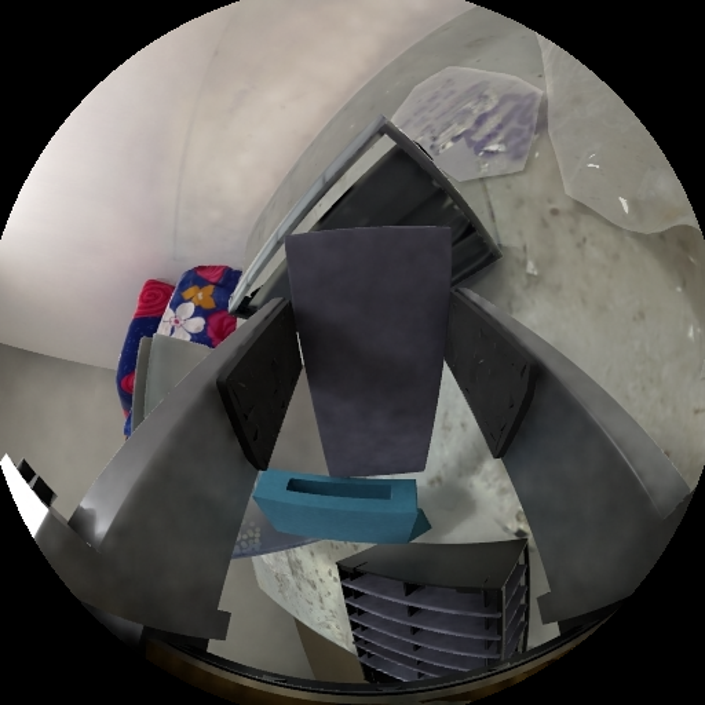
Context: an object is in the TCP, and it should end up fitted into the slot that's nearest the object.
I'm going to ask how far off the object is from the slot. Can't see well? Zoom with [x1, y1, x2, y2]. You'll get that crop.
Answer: [130, 130, 530, 530]
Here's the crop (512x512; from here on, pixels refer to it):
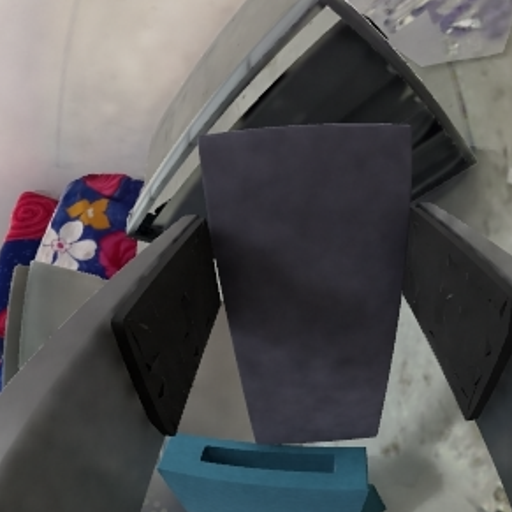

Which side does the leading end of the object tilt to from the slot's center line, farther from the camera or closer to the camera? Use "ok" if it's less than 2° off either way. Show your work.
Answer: Leading end at (316, 440)
50 mm back along its center line: (315, 342)
If it were straight, that would be at (318, 340)
The difference has a component of 1.3 px closer to the camera
At about 2.22 px/mm, that's 1.3 / 2.22 = 0.6 mm
Its back end leans asin(0.6 / 50) = 1° that way, so its leading end points farther from the camera
Final answer: ok

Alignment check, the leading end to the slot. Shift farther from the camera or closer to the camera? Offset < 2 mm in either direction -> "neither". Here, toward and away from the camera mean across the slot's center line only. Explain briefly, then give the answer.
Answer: Leading end at (316, 440), slot at (267, 460)
Gap along the axis ≈ 3.3 mm
Pushed straight in, it lands at (316, 445)
Its miss has a component of 11.5 px farther from the camera
Scale that way ≈ 2.11 px/mm
Offset = 11.5 / 2.11 = 5.5 mm
Final answer: Closer

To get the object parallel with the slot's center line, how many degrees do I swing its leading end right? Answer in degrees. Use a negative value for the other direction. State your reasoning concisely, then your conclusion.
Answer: Leading end at (316, 440)
50 mm back along its center line: (315, 342)
If it were straight, that would be at (318, 340)
The difference has a component of 3.4 px left
At about 3.53 px/mm, that's 3.4 / 3.53 = 1.0 mm
Its back end leans asin(1.0 / 50) = 1° that way, so its leading end points right
Final answer: -1

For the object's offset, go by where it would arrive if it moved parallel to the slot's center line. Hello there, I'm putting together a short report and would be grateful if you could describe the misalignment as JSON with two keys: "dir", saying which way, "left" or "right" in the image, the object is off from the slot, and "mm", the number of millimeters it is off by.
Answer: {"dir": "right", "mm": 19.4}

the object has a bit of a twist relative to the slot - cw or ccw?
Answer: ccw

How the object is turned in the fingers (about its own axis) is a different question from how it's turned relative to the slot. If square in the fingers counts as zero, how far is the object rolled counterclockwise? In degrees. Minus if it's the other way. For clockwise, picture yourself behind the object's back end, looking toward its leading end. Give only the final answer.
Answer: 1

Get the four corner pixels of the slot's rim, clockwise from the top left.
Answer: (205, 444), (336, 454), (336, 472), (199, 461)

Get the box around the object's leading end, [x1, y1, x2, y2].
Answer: [256, 432, 376, 445]

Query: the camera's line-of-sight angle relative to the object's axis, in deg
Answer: 33

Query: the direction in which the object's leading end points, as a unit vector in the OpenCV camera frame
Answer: [0.07, 0.87, 0.49]

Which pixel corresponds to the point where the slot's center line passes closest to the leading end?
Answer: (266, 455)

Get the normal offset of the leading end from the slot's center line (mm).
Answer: 20.2
